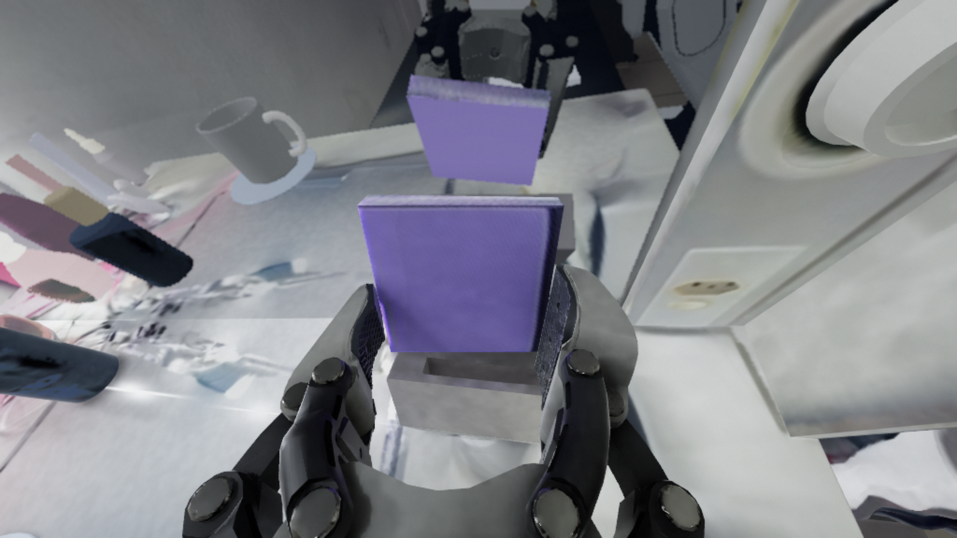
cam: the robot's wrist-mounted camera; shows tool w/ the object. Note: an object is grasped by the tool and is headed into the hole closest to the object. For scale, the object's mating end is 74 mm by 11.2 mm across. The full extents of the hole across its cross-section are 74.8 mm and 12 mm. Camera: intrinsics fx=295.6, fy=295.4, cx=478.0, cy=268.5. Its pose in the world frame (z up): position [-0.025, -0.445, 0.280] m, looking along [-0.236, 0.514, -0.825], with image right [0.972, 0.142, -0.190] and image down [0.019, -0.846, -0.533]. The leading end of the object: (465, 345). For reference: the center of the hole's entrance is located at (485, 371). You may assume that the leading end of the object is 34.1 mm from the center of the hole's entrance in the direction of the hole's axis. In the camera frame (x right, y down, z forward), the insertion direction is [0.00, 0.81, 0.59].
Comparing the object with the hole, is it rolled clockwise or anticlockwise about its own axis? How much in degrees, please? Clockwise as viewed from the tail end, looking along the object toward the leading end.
anticlockwise, 7 deg

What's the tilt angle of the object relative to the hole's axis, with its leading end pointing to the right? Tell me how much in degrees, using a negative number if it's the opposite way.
-1

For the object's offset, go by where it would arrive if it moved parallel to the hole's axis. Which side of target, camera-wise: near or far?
Near.

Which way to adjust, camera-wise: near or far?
Far.

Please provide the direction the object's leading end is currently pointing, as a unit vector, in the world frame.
[-0.13, -0.39, -0.91]

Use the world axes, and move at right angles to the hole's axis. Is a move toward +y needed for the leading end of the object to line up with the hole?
yes

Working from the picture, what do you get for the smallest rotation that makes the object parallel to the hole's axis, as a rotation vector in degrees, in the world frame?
[0, -1, 0]

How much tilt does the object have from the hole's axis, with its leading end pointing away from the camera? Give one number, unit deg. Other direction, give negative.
0

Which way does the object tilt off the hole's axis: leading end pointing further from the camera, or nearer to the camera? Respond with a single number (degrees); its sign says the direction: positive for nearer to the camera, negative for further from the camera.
0
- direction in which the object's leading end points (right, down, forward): [-0.01, 0.81, 0.58]
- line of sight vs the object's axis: 40 deg
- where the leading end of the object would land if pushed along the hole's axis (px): (467, 384)
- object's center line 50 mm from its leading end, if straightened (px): (462, 265)
